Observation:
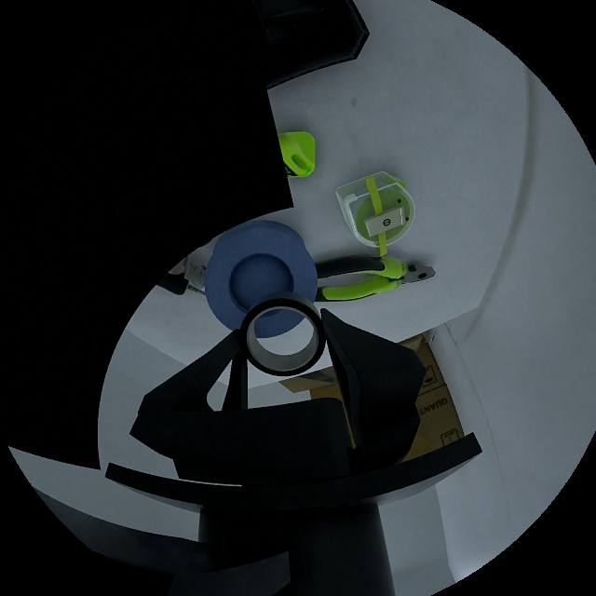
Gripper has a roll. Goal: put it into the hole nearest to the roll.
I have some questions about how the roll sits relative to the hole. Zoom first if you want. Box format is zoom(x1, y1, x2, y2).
zoom(170, 210, 350, 390)
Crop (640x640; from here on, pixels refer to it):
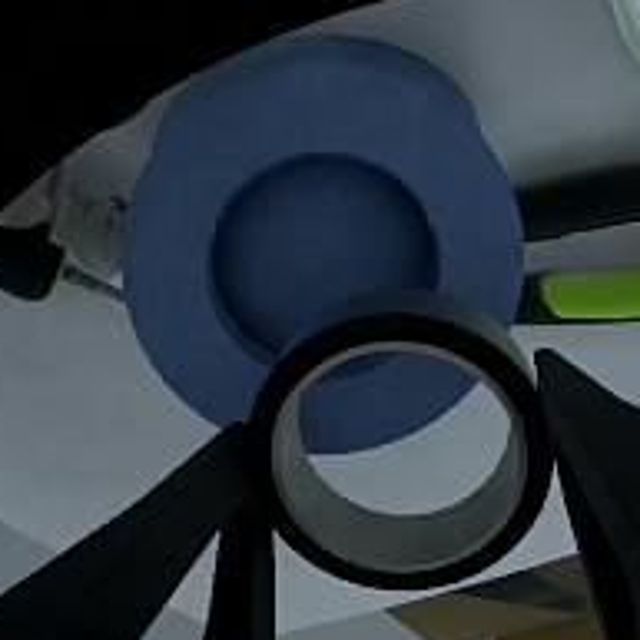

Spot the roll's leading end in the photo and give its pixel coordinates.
(403, 422)

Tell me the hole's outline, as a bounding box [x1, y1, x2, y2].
[205, 151, 440, 381]

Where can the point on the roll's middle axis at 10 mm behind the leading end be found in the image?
(400, 444)

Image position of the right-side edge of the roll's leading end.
(541, 402)

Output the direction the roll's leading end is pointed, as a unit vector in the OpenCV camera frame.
[-0.02, -0.26, 0.97]

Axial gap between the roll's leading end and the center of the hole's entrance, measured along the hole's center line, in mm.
Hard to tell from nearly end-on: probably 33 to 51 mm. A side view would settle it.

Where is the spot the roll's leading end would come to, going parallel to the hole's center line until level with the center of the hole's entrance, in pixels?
(384, 353)

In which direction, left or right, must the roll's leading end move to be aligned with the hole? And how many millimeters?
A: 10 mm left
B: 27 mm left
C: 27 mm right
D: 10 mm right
A

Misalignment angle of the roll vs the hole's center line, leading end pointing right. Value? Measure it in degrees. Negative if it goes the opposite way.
+8

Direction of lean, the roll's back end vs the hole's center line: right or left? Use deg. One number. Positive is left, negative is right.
+8

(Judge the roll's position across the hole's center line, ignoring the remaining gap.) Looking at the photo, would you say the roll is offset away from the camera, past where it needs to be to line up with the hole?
Yes

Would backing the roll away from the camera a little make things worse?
Yes
